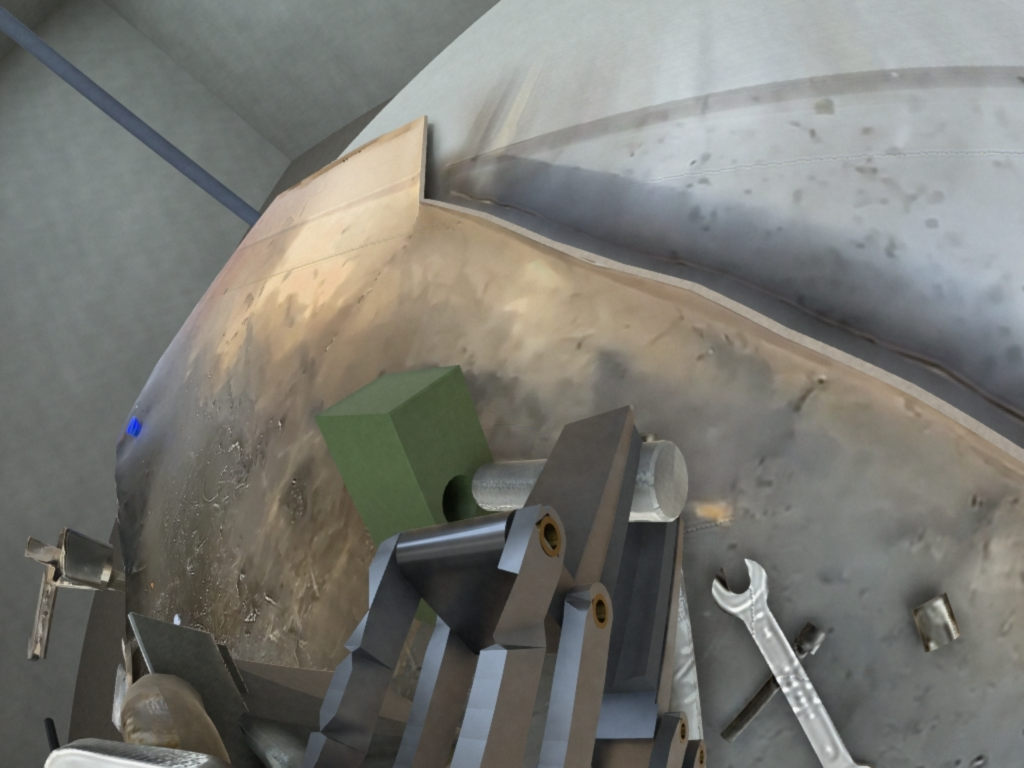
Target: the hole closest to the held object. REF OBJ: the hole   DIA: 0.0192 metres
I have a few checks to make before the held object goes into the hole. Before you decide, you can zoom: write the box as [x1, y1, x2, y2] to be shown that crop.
[400, 400, 550, 550]
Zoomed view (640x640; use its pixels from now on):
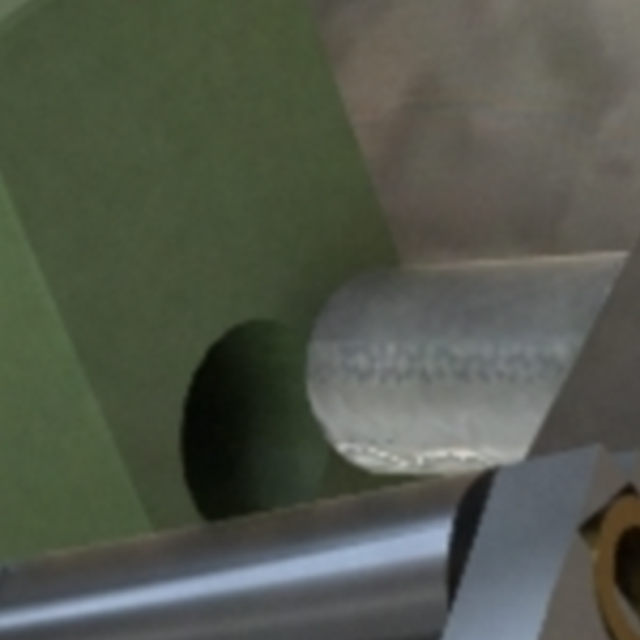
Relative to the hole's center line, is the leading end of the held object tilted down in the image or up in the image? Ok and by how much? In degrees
down, 3.0°
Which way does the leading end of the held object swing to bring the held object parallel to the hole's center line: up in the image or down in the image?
up
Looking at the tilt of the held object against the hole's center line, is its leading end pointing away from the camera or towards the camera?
away
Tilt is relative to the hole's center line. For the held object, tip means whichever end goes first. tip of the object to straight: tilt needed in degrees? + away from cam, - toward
-9.7°
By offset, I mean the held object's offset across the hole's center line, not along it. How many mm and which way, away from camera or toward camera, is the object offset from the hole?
11 mm away from the camera.
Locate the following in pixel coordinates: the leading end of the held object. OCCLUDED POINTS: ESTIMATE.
[379, 371]
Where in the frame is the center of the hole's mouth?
[258, 432]
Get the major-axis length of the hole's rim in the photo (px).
226 px
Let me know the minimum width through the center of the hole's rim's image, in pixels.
149 px
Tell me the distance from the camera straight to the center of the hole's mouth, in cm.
18.6 cm
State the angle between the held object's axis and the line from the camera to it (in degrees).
42.3°
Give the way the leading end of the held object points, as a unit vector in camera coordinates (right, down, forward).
[-0.71, 0.15, 0.69]
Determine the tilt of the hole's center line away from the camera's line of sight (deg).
48.8°
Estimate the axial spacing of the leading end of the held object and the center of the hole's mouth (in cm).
0.4 cm
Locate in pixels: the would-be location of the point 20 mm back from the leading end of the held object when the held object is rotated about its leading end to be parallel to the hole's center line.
[571, 382]
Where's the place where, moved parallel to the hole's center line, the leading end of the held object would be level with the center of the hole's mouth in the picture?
[346, 368]
